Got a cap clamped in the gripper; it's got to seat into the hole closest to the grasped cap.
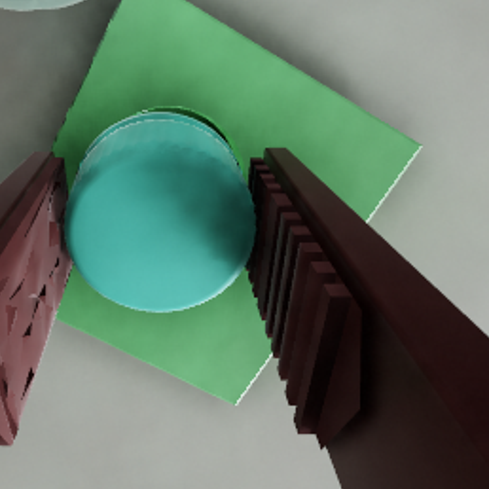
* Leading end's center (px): (158, 196)
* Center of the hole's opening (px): (168, 187)
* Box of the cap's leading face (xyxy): [75, 112, 242, 266]
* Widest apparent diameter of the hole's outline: 155 px
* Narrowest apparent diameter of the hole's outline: 152 px
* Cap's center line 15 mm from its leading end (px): (159, 233)

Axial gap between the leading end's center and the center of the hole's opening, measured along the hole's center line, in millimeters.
Can't tell exactly from nearly end-on: about 6 to 17 mm. A look from the side would settle it.
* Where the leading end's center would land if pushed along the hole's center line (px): (158, 188)

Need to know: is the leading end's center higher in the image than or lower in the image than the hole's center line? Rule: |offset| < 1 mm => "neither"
neither

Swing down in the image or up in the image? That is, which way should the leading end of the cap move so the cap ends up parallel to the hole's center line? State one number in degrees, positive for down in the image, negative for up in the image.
+13.5

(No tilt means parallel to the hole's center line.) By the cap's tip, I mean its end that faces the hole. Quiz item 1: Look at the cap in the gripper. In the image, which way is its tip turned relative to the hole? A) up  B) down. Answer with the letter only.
A
